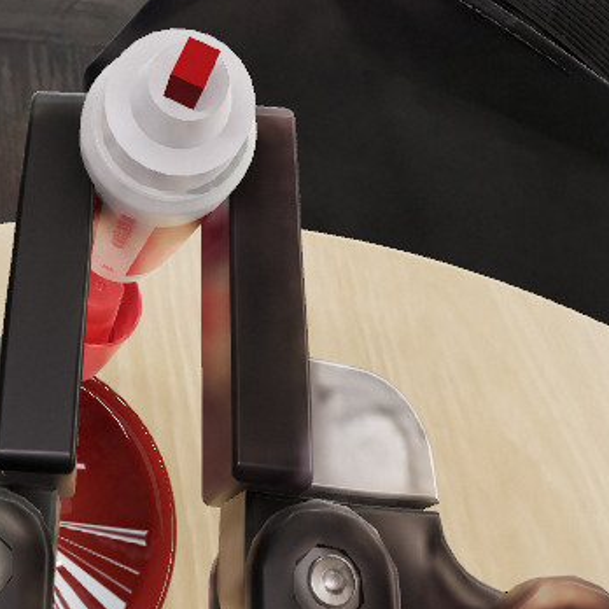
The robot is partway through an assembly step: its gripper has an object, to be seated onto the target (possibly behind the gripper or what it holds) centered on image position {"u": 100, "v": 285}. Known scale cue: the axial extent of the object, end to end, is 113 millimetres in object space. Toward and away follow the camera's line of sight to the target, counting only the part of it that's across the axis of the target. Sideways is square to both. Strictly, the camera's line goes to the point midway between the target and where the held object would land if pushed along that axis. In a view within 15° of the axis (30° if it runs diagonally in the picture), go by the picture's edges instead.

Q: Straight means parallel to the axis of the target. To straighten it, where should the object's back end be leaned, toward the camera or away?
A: It should be leaned away from the camera.
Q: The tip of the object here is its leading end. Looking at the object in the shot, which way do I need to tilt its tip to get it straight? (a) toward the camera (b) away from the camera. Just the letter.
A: a
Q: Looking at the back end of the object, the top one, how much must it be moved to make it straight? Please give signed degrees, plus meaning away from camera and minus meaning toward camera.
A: +25°
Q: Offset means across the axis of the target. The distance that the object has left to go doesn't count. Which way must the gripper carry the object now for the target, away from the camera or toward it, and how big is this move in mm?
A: Toward the camera, 9 mm.
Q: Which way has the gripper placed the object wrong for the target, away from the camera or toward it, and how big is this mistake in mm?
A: Away from the camera, 9 mm.
